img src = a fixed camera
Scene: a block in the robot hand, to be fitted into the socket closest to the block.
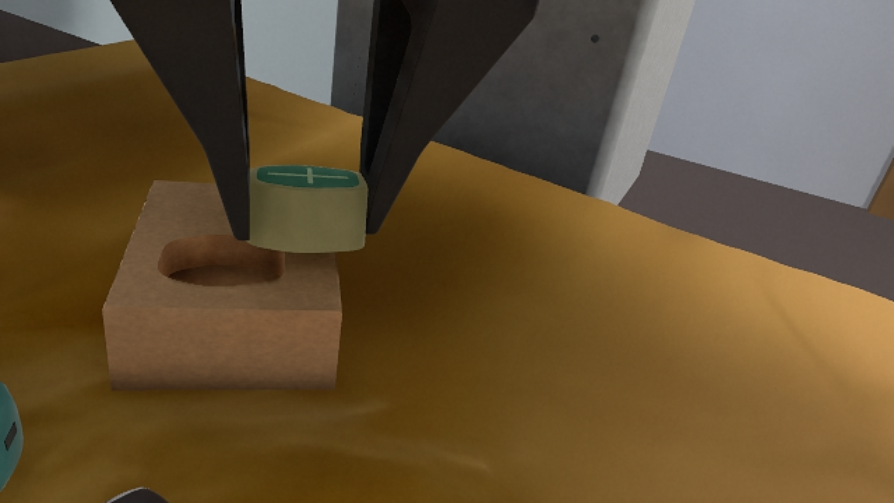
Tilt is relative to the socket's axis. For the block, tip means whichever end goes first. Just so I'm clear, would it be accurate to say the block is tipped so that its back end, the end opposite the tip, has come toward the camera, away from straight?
No
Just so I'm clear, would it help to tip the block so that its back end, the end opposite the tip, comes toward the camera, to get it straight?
Yes
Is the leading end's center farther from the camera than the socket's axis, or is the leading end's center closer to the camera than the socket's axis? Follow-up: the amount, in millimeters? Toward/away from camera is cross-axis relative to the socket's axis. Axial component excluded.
0.4 mm farther
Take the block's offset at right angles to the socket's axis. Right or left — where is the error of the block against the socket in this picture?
Right
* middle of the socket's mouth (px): (223, 259)
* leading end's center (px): (305, 235)
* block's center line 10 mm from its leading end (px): (307, 199)
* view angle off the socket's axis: 58°
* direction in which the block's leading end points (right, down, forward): [-0.11, 0.93, 0.34]
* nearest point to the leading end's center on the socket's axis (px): (223, 234)
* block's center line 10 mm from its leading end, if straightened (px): (307, 201)
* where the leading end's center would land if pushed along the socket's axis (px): (304, 260)
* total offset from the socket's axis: 20.5 mm
